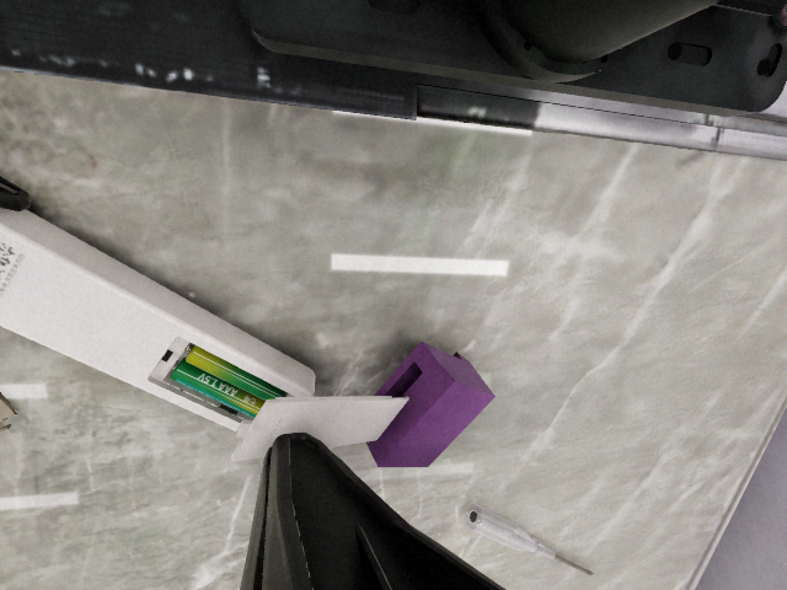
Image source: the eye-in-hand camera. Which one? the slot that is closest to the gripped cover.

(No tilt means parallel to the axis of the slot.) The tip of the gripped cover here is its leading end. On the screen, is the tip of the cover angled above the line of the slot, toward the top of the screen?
Yes
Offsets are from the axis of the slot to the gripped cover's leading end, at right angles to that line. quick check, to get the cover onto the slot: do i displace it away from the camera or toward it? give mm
away from the camera, 3 mm
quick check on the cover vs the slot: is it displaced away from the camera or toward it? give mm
toward the camera, 3 mm
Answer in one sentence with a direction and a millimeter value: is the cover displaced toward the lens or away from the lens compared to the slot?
It is displaced 3 mm toward the lens.
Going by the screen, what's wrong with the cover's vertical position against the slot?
It's low
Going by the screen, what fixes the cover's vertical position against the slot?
Bring it higher
